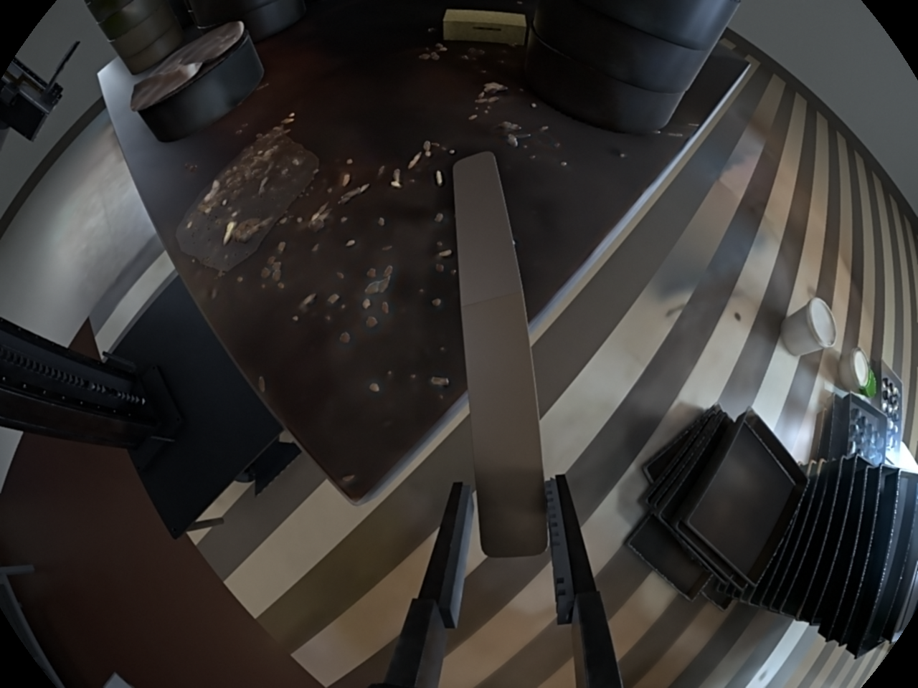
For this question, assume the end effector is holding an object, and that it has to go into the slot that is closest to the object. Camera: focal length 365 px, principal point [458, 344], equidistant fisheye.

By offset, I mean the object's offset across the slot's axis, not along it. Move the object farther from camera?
Yes
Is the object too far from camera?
No
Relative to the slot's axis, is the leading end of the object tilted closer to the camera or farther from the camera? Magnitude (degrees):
9.1° farther
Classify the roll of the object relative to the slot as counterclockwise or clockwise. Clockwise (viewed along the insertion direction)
Counterclockwise
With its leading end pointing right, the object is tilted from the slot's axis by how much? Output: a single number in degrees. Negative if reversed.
-7.4
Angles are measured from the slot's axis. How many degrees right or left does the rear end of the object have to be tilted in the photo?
7.4° left.
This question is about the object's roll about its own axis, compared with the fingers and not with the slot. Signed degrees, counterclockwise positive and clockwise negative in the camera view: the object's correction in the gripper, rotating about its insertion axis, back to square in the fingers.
-11.9°
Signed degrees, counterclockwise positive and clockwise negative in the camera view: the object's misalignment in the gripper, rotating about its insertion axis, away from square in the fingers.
11.9°
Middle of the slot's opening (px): [487, 28]
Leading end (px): [472, 156]
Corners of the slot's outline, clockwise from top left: [472, 26], [501, 28], [501, 31], [472, 29]
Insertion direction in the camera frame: [0.08, -0.95, 0.30]
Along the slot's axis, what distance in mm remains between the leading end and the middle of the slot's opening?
Unclear at this size: about 210 to 256 mm. A closer look would settle it.
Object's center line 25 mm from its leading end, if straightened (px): [470, 182]
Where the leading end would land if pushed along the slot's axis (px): [484, 26]
